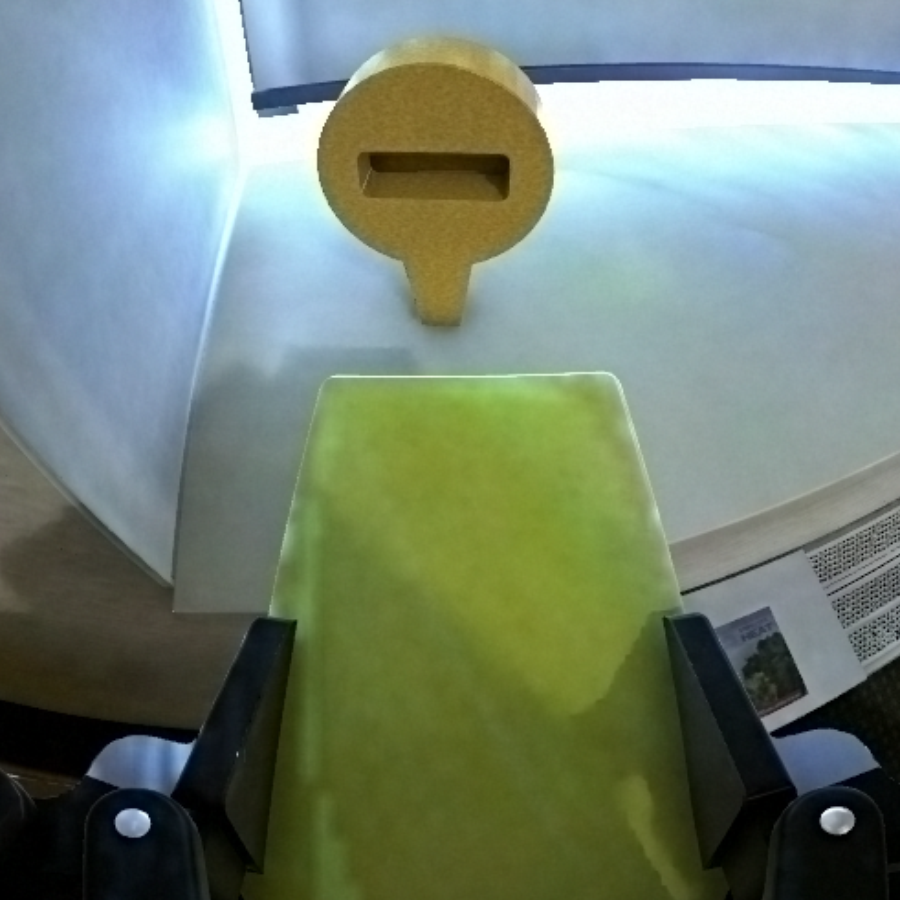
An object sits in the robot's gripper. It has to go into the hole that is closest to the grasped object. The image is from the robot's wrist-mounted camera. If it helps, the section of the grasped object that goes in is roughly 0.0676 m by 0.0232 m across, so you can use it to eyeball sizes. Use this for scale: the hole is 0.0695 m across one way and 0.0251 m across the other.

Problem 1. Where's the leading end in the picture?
[470, 403]
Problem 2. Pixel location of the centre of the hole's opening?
[433, 176]
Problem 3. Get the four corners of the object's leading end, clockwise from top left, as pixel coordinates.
[325, 370], [614, 366], [602, 427], [339, 431]
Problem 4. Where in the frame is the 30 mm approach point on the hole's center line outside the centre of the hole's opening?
[425, 214]
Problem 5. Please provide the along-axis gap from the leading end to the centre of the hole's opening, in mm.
143.8 mm
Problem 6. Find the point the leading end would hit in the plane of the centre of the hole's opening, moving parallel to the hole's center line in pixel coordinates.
[489, 121]
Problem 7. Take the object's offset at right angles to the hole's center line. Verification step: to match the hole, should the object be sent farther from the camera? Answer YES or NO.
YES
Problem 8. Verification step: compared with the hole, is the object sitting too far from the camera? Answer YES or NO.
NO
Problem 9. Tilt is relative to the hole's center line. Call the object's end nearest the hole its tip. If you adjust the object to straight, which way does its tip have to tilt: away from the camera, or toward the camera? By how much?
Toward the camera, 8.7 degrees
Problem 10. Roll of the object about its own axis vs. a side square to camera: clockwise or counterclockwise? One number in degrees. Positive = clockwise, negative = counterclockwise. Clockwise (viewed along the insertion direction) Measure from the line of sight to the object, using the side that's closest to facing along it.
0.5
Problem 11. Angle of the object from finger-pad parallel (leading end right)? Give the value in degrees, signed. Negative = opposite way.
-1.1
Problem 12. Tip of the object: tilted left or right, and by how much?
Left by 2.8°
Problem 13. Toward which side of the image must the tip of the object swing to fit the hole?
Right
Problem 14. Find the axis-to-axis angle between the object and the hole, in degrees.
9.2 deg
